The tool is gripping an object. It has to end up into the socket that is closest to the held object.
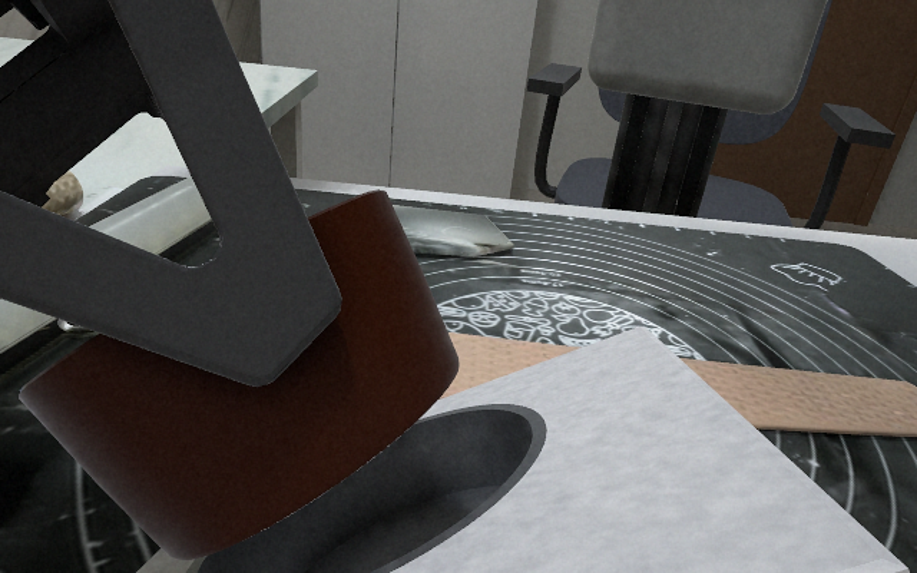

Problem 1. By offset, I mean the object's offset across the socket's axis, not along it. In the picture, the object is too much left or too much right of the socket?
Too much left
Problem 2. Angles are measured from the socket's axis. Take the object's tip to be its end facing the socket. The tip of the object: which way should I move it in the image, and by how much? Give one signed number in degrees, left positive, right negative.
9°
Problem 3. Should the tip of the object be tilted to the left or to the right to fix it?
The tip should be tilted to the left.
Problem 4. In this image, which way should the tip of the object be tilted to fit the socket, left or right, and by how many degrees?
Left, 9 degrees
